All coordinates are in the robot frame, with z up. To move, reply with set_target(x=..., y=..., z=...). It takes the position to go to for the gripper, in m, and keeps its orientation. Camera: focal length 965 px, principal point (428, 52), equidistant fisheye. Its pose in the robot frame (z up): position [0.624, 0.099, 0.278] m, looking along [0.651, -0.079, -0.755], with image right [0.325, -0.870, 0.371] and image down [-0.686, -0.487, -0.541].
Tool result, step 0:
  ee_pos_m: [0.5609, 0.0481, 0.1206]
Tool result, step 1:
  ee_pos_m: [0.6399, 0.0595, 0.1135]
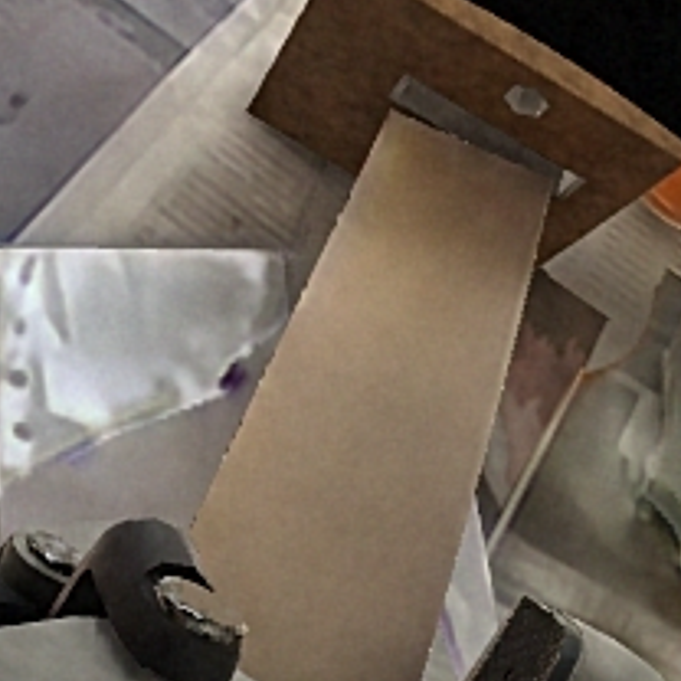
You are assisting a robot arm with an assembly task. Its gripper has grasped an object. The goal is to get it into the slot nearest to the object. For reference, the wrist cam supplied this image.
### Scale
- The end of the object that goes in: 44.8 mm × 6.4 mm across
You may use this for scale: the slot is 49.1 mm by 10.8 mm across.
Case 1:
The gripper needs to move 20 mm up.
set_target(x=0.6399, y=0.0595, z=0.1335)
